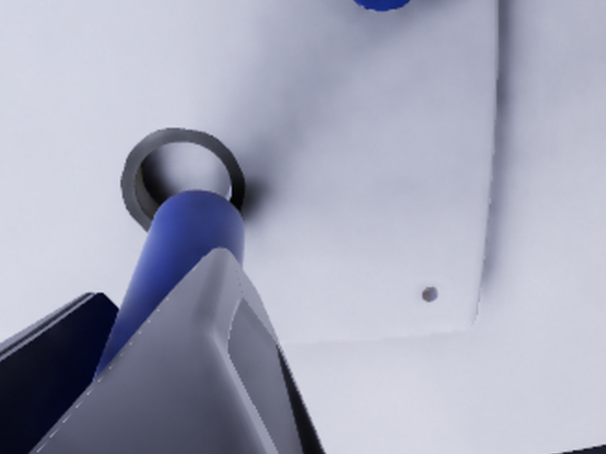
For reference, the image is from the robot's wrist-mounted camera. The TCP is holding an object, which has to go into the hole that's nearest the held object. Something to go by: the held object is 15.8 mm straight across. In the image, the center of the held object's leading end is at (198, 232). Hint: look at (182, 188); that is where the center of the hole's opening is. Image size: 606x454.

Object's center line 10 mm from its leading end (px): (192, 259)
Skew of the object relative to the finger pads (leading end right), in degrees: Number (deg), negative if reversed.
0
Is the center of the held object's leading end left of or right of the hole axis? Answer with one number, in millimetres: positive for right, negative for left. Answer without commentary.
4.4
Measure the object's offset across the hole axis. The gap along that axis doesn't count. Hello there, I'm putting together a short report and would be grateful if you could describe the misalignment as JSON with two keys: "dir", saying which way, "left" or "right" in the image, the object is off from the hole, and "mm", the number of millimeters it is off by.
{"dir": "right", "mm": 4.4}
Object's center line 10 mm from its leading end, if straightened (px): (193, 259)
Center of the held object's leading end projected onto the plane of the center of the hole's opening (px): (201, 216)
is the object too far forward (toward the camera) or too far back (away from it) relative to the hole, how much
too far back, 4.4 mm
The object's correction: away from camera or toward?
Toward the camera.
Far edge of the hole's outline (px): (172, 231)
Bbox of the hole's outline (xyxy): [134, 142, 231, 232]
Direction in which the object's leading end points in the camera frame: [0.13, -0.28, 0.95]
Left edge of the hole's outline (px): (134, 177)
